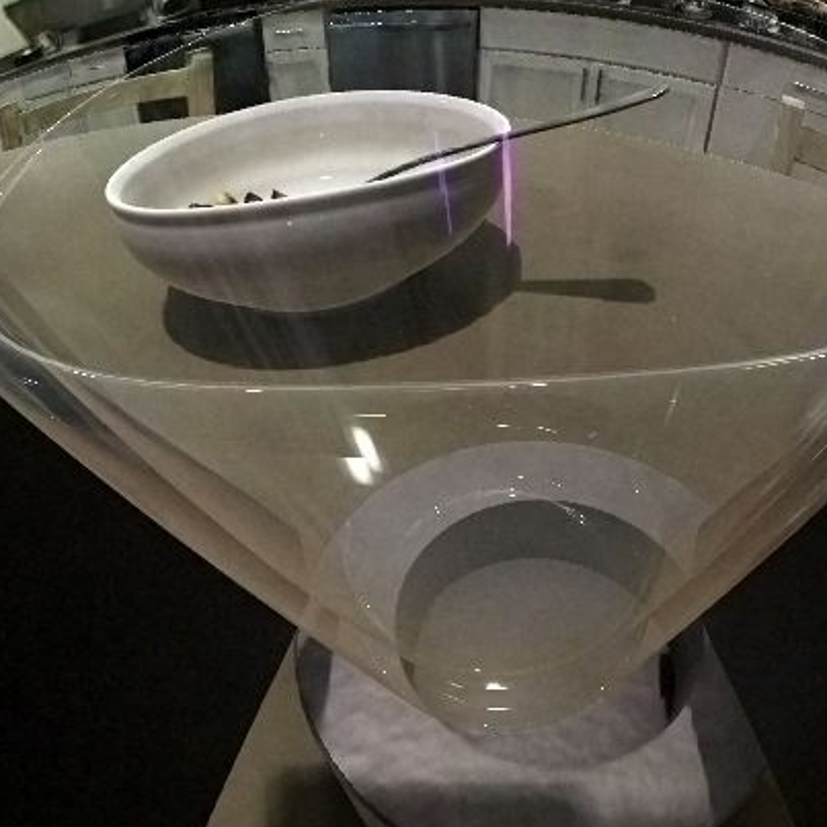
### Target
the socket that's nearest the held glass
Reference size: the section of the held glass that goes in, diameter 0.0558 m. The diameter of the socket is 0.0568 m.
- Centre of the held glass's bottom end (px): (501, 588)
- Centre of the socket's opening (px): (553, 617)
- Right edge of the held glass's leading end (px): (648, 606)
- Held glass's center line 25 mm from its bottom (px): (497, 503)
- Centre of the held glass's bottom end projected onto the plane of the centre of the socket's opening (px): (499, 616)
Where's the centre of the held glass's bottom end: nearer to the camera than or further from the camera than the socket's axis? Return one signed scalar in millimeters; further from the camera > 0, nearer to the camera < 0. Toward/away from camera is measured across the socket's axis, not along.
-2
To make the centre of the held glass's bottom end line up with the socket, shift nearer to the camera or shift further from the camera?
Further
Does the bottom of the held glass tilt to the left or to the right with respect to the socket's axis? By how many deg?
3° right
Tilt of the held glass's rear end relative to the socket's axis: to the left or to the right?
Left
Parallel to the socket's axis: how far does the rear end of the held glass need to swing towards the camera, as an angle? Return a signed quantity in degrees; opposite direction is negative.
-8
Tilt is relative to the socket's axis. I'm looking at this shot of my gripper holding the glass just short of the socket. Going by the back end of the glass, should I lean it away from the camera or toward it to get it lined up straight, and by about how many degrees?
Away from the camera, 8°
